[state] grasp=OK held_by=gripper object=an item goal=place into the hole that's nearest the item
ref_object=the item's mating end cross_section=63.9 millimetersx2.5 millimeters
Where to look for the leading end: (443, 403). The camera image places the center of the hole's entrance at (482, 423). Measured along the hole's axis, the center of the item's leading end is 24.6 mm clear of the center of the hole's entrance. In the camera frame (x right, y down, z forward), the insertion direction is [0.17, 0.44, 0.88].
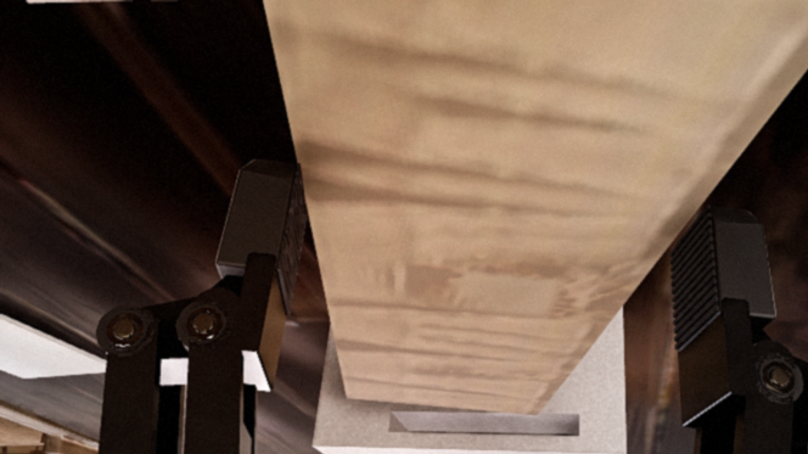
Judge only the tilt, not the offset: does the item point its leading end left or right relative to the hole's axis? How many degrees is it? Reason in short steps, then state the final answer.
Leading end at (443, 403)
50 mm back along its center line: (454, 361)
If it were straight, that would be at (407, 351)
The difference has a component of 45.2 px right
At about 3.53 px/mm, that's 45.2 / 3.53 = 12.8 mm
Its back end leans asin(12.8 / 50) = 15° that way, so its leading end points left
Final answer: left, 15°
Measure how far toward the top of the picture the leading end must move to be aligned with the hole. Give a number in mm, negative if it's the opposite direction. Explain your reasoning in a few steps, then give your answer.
Leading end at (443, 403), hole at (482, 423)
Gap along the axis ≈ 24.6 mm
Pushed straight in, it lands at (456, 422)
Its miss has a component of 1.8 px toward the top of the picture
Scale that way ≈ 2.73 px/mm
Offset = 1.8 / 2.73 = 0.7 mm
Final answer: -0.7
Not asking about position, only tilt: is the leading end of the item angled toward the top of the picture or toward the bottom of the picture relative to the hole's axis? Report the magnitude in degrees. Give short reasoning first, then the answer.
Leading end at (443, 403)
50 mm back along its center line: (454, 361)
If it were straight, that would be at (407, 351)
The difference has a component of 9.9 px toward the bottom of the picture
At about 3.41 px/mm, that's 9.9 / 3.41 = 2.9 mm
Its back end leans asin(2.9 / 50) = 3° that way, so its leading end points toward the top of the picture
Final answer: up, 3°
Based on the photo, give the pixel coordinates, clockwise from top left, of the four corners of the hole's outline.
(390, 411), (579, 414), (579, 436), (388, 432)
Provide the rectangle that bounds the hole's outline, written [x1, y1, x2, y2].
[388, 411, 579, 436]
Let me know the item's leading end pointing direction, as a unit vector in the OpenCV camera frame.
[-0.09, 0.39, 0.91]
